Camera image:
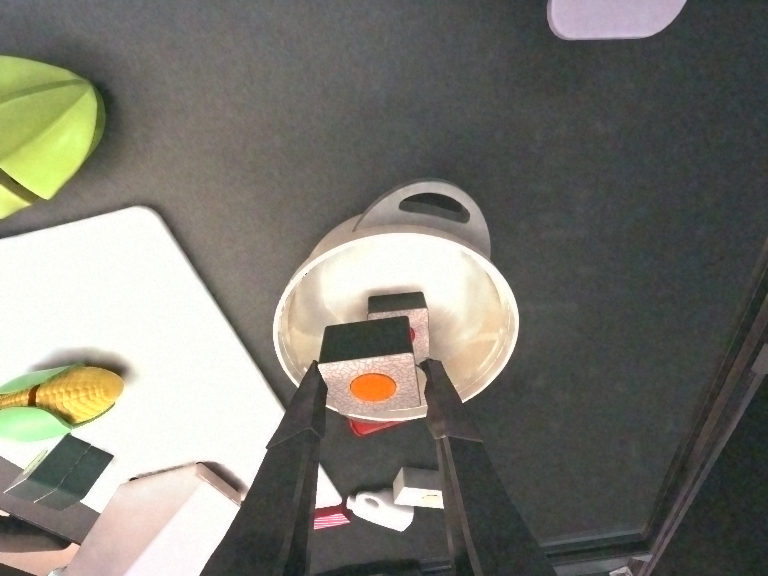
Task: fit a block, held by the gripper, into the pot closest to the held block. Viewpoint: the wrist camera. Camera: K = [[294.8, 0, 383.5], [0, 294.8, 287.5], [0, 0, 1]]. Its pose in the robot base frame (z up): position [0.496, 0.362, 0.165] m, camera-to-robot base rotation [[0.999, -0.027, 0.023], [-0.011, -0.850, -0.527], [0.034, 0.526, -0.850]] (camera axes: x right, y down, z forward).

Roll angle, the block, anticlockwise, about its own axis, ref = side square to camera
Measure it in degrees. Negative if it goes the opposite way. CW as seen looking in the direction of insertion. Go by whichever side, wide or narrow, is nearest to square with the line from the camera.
10
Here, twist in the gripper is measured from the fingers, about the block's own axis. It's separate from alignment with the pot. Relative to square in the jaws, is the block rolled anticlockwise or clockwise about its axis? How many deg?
8° anticlockwise
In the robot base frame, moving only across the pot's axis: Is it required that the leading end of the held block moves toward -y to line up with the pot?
yes
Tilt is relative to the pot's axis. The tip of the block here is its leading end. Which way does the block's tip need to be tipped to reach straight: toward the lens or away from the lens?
Away from the lens, by 6°.
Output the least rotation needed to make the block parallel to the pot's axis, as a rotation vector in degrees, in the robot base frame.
[-6, 0, 0]
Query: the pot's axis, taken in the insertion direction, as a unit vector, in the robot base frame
[0.00, 0.00, -1.00]
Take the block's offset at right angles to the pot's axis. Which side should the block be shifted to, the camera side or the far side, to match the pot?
The far side, 4 mm.
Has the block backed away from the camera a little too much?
No
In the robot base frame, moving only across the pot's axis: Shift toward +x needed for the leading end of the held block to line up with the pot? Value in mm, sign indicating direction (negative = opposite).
11
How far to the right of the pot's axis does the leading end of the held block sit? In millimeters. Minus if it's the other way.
-11
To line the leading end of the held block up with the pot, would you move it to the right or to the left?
right
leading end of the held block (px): [373, 347]
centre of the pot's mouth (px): [396, 347]
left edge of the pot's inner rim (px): [280, 353]
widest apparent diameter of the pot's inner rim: 237 px
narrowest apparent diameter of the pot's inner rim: 179 px
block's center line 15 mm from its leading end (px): [373, 374]
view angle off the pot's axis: 43°
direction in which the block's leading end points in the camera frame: [-0.03, -0.61, 0.79]
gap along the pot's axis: 3 mm
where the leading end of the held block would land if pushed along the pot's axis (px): [373, 342]
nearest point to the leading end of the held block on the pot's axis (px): [397, 352]
